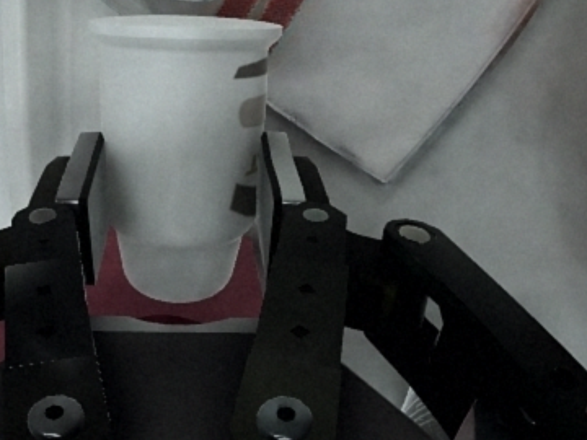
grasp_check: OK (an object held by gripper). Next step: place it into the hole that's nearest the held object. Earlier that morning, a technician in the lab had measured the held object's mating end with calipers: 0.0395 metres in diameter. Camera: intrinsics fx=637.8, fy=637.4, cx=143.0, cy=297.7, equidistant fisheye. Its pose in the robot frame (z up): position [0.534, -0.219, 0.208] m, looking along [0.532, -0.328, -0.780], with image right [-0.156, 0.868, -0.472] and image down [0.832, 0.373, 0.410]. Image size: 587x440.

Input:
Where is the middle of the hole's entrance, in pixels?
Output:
[183, 358]
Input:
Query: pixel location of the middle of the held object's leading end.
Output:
[177, 285]
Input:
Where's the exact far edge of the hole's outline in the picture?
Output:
[195, 320]
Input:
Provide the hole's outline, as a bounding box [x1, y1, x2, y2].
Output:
[114, 314, 249, 409]
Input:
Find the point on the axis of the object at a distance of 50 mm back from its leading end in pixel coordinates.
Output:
[182, 104]
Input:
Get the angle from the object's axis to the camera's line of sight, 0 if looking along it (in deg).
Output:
63°
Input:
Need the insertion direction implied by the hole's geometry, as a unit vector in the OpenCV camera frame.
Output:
[-0.23, 0.80, 0.56]
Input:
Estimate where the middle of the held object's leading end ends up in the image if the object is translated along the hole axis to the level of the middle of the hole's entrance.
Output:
[154, 355]
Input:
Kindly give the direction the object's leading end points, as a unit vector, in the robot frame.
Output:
[0.99, 0.17, -0.01]
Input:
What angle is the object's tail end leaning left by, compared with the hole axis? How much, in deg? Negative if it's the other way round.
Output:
14
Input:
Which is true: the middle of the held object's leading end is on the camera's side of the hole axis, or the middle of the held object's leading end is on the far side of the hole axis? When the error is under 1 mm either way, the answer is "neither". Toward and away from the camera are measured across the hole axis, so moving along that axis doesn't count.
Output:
Camera's side
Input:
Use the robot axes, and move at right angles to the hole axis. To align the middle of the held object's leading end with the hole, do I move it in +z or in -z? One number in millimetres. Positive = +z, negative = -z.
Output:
-5
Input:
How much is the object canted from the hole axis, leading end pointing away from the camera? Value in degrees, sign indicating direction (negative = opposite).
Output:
-3
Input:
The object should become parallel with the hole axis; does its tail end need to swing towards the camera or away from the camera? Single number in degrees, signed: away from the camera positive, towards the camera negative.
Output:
-3
